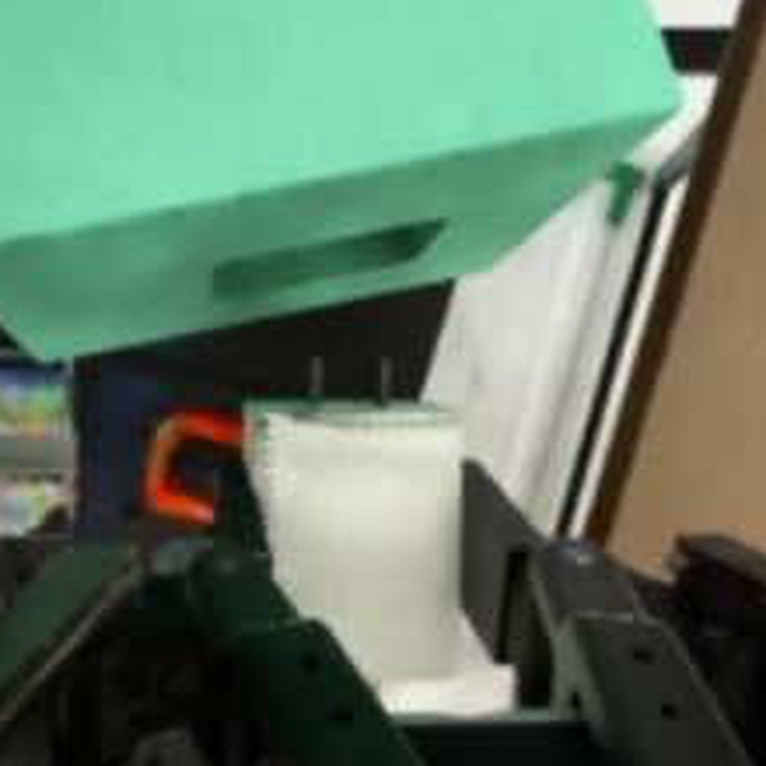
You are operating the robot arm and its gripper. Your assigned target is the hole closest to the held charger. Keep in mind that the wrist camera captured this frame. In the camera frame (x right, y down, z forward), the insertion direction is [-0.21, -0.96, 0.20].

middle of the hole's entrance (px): (323, 262)
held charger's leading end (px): (348, 358)
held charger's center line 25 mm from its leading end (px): (347, 491)
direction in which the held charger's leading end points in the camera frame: [0.01, -1.00, 0.00]
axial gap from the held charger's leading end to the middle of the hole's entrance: 0.0173 m
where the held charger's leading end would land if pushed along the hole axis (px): (326, 271)
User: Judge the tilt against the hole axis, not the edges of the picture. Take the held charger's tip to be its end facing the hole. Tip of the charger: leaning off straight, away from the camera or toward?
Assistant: Toward
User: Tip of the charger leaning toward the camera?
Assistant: Yes
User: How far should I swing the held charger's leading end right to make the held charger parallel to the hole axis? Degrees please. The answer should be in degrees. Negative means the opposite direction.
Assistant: -14
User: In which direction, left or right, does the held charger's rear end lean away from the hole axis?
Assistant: left
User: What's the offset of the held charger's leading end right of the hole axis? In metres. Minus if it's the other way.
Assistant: 0.0003
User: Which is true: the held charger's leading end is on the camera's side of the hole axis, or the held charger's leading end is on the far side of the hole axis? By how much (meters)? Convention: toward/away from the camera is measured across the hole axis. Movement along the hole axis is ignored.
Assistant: Can't tell exactly from this view: somewhere between 0.0010 m to the far side and 0.0120 m to the far side. A closer look or another angle would help.
